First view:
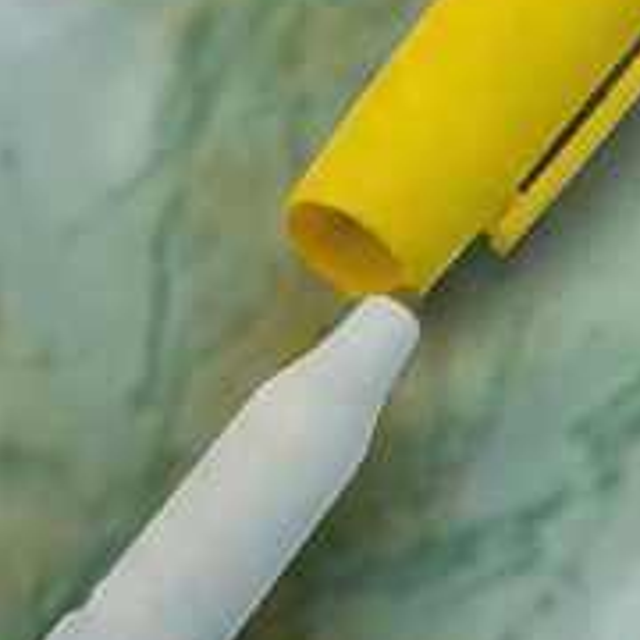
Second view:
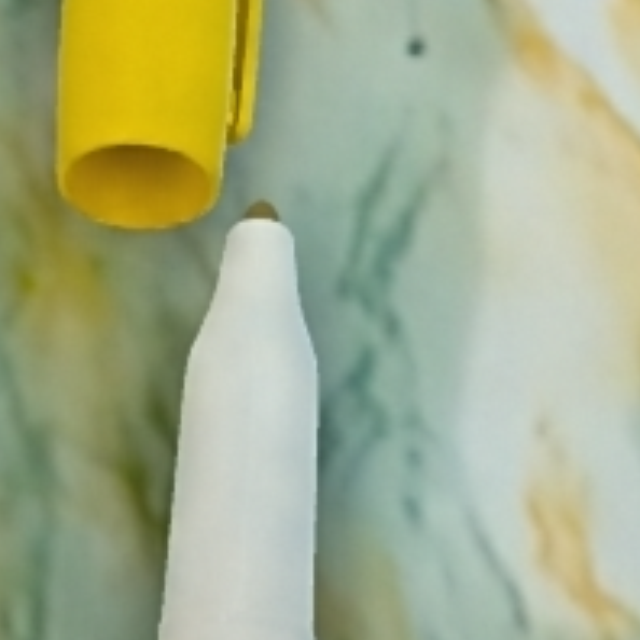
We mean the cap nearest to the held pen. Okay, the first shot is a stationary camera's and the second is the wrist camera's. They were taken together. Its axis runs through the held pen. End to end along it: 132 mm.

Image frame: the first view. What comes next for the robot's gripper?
Tilt the held pen's back end 3° closer to the camera, pivoting on its leading end. Shift the held pen 4.7 mm left and 6.9 mm farther from the camera. Then guide it straight in.
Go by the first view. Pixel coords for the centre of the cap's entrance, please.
(348, 255)
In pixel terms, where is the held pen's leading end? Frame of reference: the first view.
(415, 288)
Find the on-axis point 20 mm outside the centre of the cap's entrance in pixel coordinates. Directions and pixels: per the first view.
(175, 473)
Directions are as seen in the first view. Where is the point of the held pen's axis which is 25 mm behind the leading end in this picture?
(196, 573)
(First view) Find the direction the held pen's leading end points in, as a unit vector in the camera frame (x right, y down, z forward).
[0.56, -0.72, 0.41]
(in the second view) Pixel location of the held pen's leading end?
(262, 202)
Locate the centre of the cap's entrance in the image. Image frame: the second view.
(138, 186)
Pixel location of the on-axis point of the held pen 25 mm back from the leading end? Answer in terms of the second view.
(240, 562)
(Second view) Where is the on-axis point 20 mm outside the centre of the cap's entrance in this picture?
(120, 457)
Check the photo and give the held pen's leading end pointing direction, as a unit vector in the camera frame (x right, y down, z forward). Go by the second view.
[0.05, -0.89, 0.46]
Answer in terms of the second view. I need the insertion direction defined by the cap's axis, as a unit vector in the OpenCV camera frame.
[0.03, -0.87, 0.50]
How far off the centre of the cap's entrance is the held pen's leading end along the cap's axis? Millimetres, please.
2.3 mm
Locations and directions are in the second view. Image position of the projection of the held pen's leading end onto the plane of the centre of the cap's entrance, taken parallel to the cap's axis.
(263, 172)
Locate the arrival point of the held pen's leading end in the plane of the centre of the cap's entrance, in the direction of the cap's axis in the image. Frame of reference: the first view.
(435, 263)
